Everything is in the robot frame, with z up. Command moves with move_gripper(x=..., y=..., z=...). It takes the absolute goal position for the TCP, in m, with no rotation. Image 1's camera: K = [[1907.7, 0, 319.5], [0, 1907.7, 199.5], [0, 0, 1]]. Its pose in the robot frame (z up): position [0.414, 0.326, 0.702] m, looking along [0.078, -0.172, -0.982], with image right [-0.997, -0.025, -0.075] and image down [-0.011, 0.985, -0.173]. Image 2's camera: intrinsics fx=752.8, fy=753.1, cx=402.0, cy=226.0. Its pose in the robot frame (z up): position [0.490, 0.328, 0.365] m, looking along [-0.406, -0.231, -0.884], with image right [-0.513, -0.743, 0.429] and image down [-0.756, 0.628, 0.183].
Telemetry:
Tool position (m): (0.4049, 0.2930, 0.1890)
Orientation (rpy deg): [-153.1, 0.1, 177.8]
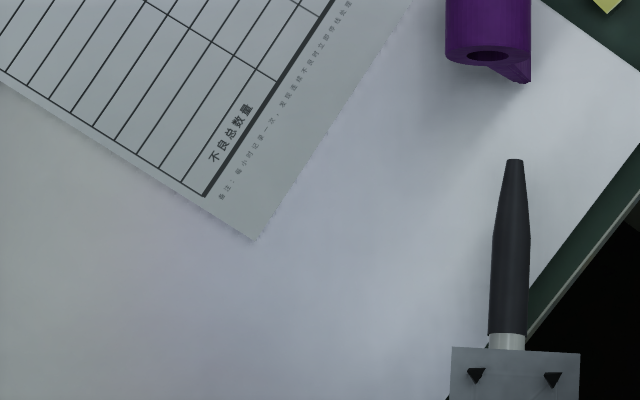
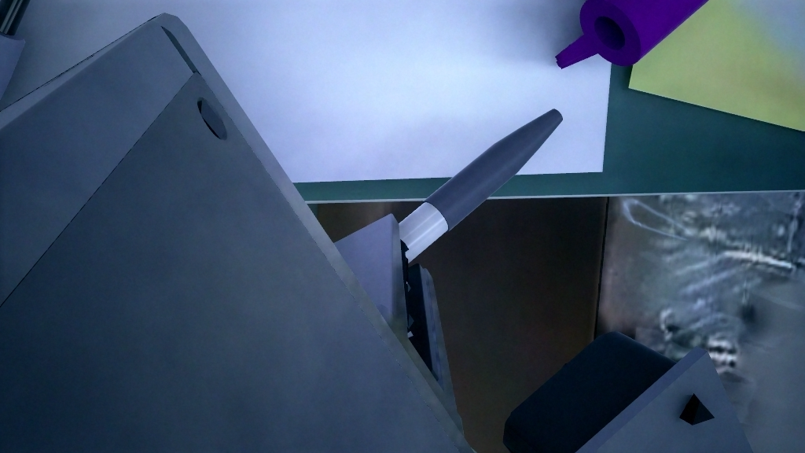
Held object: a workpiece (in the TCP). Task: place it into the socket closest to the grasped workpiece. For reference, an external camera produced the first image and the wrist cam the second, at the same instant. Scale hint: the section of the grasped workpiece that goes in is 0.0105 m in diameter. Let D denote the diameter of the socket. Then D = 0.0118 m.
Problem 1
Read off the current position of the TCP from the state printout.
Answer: (0.4049, 0.2930, 0.1890)

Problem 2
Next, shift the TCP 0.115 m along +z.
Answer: move_gripper(x=0.4049, y=0.2930, z=0.3040)

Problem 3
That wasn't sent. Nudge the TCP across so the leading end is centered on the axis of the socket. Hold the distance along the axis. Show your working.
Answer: Now at (0.4049, 0.2930, 0.1890)
Move by (0.0077, 0.0000, -0.0035)
x: 0.4049 + 0.0077 = 0.4126
y: 0.2930 + 0.0000 = 0.2930
z: 0.1890 - 0.0035 = 0.1855
So: move_gripper(x=0.4126, y=0.2930, z=0.1855)
